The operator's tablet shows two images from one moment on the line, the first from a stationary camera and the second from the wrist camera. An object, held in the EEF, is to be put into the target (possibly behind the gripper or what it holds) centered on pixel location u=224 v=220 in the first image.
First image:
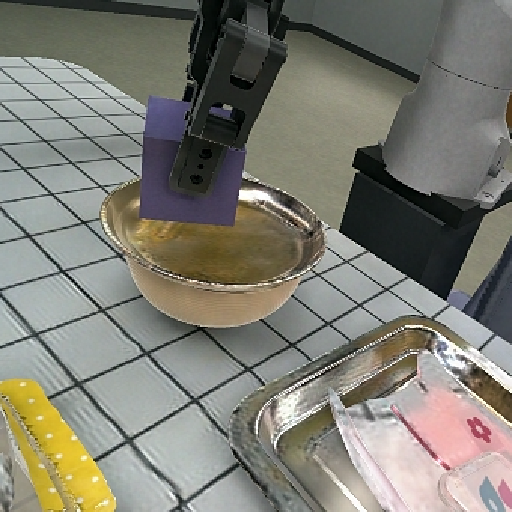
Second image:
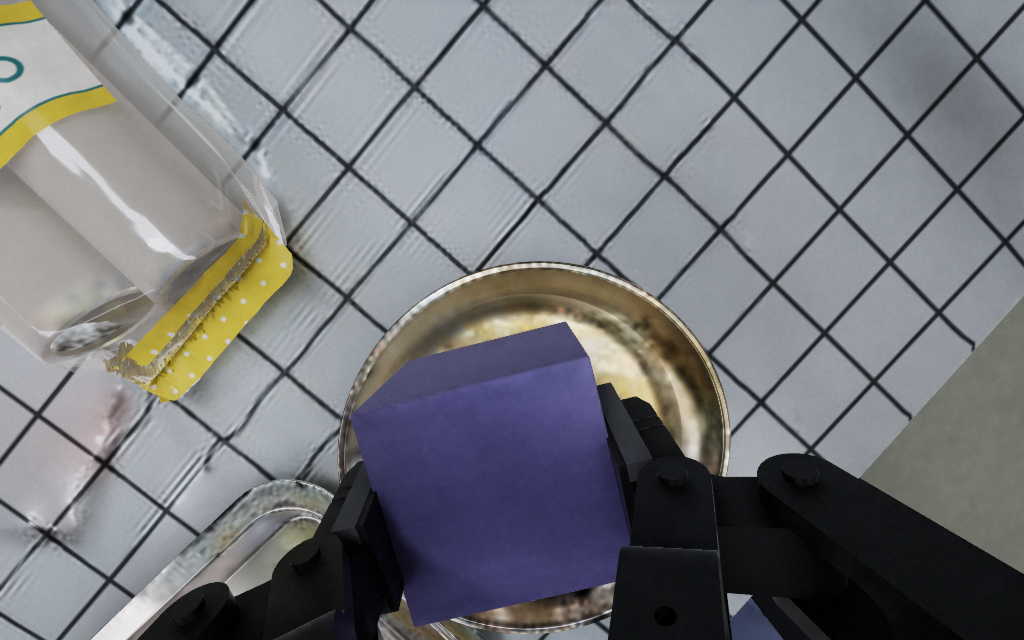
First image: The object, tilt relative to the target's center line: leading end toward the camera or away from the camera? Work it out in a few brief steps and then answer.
If it were straight, the object would be seen about 60° from end-on
It's seen about 57° from end-on
Its rear end leans 60 - 57 = 3° toward the camera, so its leading end points away from the camera
Final answer: Away
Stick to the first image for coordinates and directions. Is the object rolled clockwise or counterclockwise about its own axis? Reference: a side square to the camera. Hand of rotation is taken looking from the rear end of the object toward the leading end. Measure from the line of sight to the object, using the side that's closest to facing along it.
Counterclockwise
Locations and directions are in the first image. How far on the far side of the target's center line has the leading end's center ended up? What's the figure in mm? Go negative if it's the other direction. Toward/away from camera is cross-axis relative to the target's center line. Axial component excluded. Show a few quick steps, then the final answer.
The first image: leading end at (188,198), target at (224,220)
The second image: leading end at (505,417), target at (539,457)
Let g be the gap along the axis, d the offset away from the first image's camera, and s the offset to the right in the first image
s ≈ -22.6 mm
In the first image it looks 9.7 mm out along the axis: 0.85 g + 0.52 d + 0.02 s = 9.7
In the second image it looks -7.4 mm across the axis (right is positive): 1.0 d - 0.08 s = -7.4
Solving: g = 17.6 mm, d = -9.2 mm
Final answer: -9.2
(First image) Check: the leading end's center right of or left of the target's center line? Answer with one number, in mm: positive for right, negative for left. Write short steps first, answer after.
Leading end at (188,198), target at (224,220)
Gap along the axis ≈ 17.5 mm
Pushed straight in, it lands at (185,222)
Its miss has a component of 37.7 px left
Scale that way ≈ 1.66 px/mm
Offset = 37.7 / 1.66 = 22.7 mm
Final answer: -22.7
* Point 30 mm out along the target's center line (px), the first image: (230,180)
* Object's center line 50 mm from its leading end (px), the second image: (499,496)
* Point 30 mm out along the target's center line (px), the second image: (549,497)
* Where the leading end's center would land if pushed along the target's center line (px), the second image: (504,401)
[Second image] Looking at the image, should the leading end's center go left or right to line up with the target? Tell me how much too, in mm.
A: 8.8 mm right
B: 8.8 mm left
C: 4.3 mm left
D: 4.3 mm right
A
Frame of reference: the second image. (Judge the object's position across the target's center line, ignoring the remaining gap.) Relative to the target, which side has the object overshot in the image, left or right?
Left
